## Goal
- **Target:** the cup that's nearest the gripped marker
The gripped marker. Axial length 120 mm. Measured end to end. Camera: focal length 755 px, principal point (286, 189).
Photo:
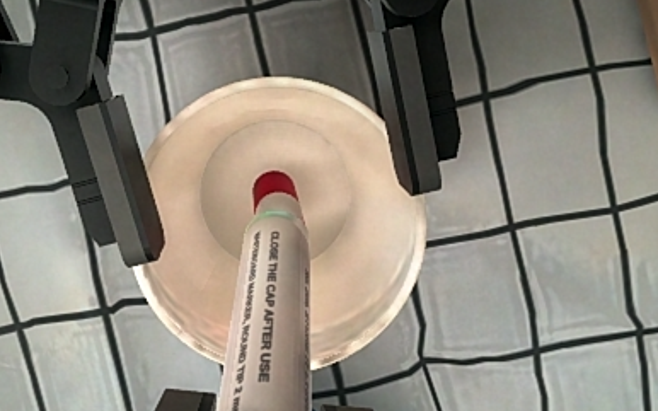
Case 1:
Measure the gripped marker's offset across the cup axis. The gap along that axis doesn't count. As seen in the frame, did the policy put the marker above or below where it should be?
Above

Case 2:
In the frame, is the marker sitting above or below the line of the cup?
Above

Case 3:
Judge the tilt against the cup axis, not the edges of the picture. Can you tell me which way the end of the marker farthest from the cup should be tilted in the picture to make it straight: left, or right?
Right

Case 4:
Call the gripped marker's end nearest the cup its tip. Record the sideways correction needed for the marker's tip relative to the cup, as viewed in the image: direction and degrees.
Left, 2°

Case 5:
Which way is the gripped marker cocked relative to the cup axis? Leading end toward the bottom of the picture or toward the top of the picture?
up

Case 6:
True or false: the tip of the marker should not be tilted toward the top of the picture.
True

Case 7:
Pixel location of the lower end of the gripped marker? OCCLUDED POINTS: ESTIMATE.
(279, 212)

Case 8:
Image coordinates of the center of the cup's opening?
(277, 229)

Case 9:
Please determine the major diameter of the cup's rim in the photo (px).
280

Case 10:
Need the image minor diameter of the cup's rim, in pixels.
274

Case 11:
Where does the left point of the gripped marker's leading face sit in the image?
(255, 211)

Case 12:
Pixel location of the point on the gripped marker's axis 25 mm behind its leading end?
(275, 264)

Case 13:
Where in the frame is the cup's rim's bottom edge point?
(277, 366)

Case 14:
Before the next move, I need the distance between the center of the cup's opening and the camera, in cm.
18.9 cm

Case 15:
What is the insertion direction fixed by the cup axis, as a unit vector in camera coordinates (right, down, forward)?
[-0.02, -0.09, 1.00]

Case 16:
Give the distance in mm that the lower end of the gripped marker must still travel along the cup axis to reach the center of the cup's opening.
Can't tell exactly from nearly end-on: roughly 0 to 14 mm. A look from the side would help.

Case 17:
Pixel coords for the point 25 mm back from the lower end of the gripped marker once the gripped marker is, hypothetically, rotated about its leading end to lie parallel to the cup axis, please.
(279, 225)

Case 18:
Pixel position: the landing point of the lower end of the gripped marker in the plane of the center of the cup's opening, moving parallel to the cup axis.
(278, 210)

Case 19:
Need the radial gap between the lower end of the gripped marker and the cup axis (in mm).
4.7
